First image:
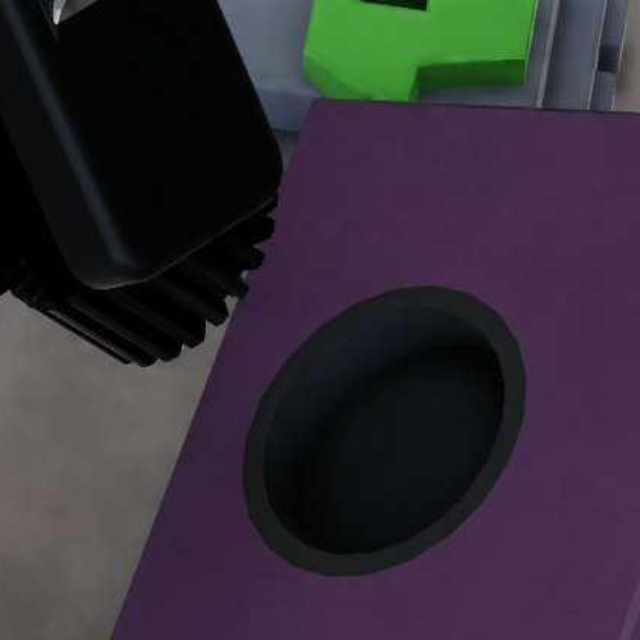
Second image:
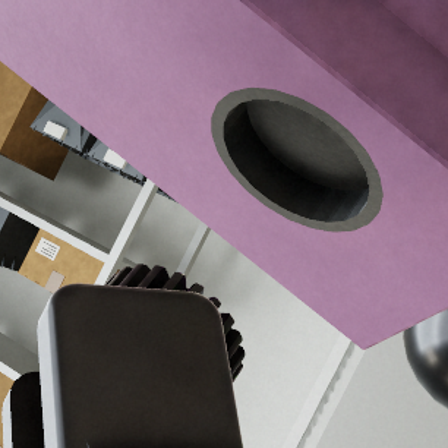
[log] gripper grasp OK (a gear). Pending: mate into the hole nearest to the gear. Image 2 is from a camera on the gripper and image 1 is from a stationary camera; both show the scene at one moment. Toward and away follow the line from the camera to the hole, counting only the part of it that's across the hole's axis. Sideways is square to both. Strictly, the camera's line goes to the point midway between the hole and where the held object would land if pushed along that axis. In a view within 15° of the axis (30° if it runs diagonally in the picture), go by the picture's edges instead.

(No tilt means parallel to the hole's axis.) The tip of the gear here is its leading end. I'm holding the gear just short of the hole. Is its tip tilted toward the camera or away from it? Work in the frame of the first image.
Toward the camera.
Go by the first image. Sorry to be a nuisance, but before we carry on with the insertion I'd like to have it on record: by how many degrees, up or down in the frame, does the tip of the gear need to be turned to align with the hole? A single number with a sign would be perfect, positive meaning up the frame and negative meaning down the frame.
-8.4°
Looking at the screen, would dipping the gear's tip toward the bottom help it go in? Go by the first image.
Yes
